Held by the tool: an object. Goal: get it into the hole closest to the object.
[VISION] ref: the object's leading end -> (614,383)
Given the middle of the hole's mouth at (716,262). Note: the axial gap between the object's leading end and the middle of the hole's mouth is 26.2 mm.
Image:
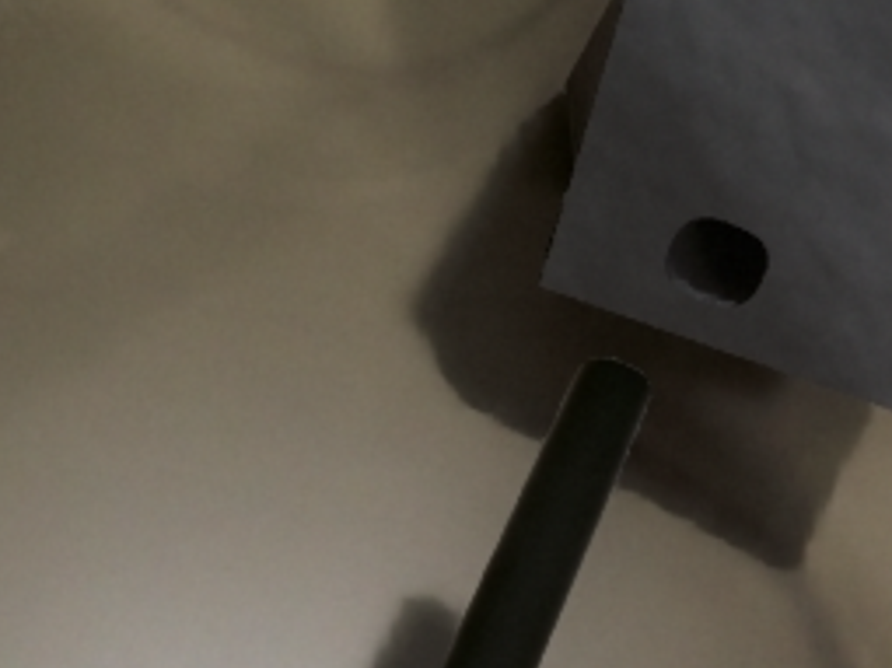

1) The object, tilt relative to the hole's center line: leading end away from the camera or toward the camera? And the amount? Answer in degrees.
2.8 degrees toward

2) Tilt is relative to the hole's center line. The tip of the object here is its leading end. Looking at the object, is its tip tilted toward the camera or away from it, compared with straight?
toward

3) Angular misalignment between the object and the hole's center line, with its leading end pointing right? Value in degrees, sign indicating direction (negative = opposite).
-1.2

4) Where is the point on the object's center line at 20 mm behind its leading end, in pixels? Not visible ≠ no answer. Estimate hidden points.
(556,514)

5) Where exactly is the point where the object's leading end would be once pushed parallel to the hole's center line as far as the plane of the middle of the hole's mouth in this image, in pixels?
(679,246)

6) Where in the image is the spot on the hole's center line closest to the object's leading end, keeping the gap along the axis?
(653,401)
